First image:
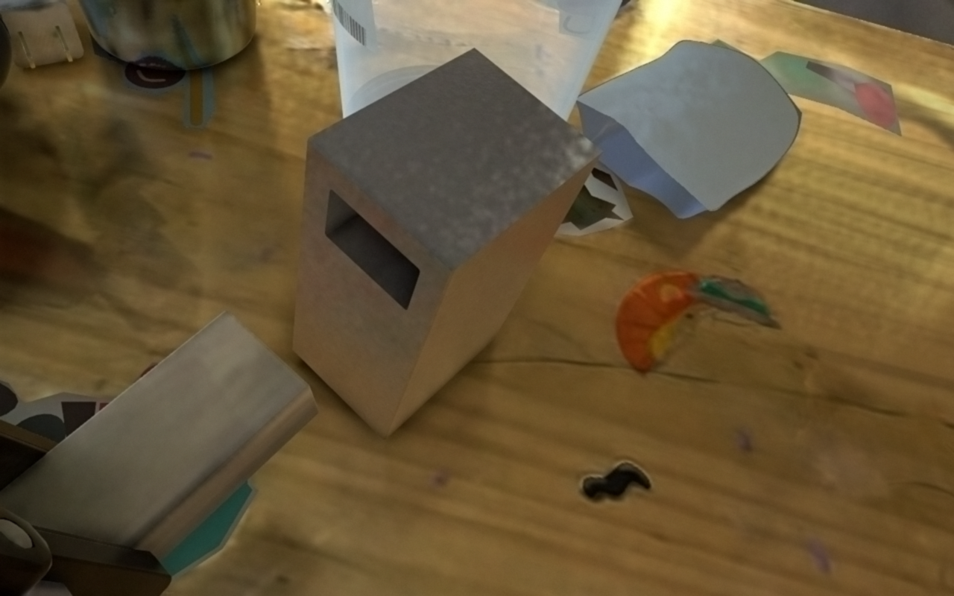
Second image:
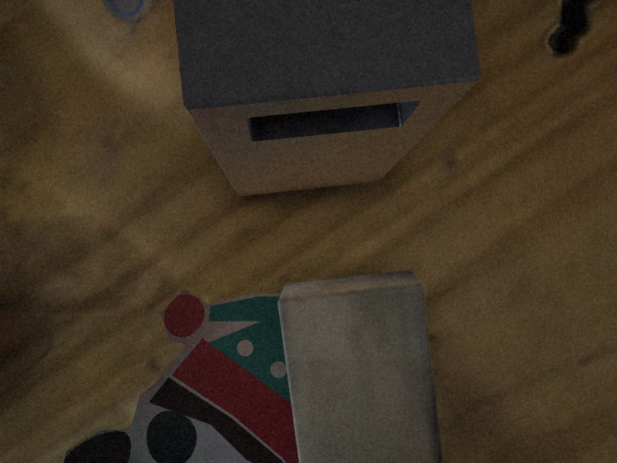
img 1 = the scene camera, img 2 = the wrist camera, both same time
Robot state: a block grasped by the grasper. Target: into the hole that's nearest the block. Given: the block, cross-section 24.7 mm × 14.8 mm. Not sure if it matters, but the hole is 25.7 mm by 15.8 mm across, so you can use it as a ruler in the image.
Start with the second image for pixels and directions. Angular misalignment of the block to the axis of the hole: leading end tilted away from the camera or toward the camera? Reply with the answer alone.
toward
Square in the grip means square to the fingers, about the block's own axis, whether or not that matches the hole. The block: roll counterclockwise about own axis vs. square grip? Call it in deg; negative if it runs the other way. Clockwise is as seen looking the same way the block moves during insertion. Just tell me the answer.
-5
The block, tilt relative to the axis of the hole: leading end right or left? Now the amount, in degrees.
0°
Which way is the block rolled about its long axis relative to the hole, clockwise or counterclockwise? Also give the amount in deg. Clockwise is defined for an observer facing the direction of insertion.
6° counterclockwise
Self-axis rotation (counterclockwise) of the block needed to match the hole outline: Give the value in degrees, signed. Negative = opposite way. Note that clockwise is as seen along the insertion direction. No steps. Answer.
-6
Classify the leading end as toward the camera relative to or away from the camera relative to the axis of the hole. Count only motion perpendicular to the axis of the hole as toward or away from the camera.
away
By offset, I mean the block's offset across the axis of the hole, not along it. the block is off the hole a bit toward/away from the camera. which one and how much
away, 14.9 mm
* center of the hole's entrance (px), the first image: [369, 251]
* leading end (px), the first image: [274, 361]
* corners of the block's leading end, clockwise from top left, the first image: [226, 307], [310, 385], [320, 412], [242, 339]
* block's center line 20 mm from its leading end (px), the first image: [194, 431]
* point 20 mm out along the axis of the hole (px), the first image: [294, 304]
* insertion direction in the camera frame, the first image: [0.64, -0.55, 0.54]
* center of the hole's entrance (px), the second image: [330, 122]
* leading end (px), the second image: [348, 283]
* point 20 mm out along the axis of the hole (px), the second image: [345, 249]
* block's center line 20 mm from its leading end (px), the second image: [361, 391]
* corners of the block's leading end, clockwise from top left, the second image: [283, 283], [412, 268], [423, 283], [276, 300]
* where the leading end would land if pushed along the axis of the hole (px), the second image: [332, 142]
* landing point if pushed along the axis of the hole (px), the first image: [365, 293]
